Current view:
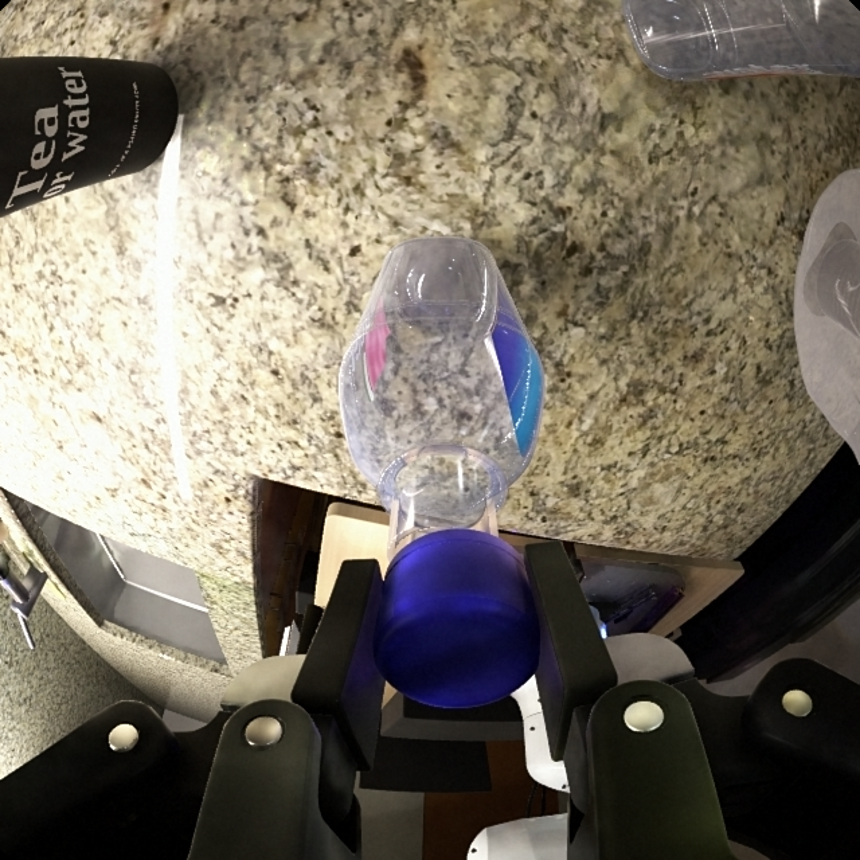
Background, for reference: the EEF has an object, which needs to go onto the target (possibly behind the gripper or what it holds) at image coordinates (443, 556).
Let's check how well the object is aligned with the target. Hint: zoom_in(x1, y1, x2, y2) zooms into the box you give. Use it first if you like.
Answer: zoom_in(260, 480, 520, 740)
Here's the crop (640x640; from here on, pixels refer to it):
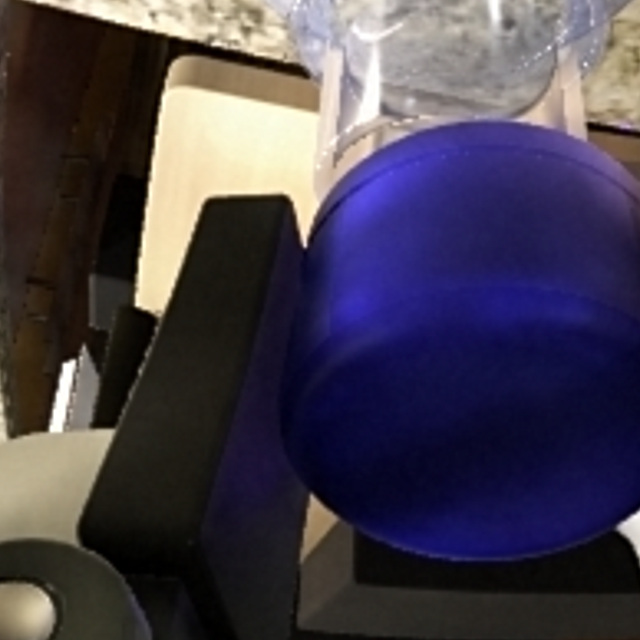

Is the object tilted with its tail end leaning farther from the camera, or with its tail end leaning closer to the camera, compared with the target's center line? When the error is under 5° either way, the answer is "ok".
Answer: Closer

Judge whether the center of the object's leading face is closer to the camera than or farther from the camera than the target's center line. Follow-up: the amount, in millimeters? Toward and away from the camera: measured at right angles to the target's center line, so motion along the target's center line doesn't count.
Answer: 0.3 mm farther
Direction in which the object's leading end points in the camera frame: [0.03, -0.28, 0.96]
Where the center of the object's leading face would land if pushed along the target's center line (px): (483, 190)
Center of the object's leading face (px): (485, 271)

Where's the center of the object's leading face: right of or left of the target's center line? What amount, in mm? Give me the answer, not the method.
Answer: 2.9 mm right

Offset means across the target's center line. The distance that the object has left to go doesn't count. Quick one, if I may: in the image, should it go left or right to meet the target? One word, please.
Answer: left
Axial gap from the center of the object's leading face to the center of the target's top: 8.5 mm
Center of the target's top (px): (451, 189)
